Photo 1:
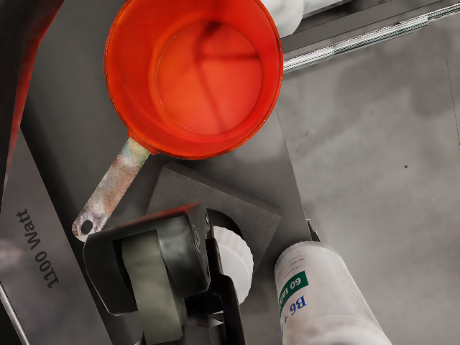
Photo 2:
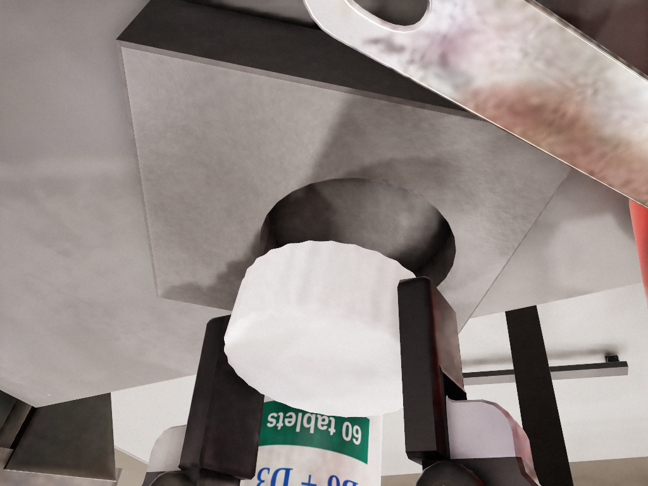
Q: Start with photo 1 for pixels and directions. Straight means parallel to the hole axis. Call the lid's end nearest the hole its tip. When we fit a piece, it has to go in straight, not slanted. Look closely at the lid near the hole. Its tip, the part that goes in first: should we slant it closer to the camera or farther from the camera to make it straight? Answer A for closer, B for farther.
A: B

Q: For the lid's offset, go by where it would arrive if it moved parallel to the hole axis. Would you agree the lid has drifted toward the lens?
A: No

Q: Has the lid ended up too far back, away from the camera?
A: Yes

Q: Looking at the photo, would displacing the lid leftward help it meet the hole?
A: Yes

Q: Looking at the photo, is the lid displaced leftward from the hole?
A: No

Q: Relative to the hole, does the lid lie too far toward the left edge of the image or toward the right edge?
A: It lies too far toward the right edge.
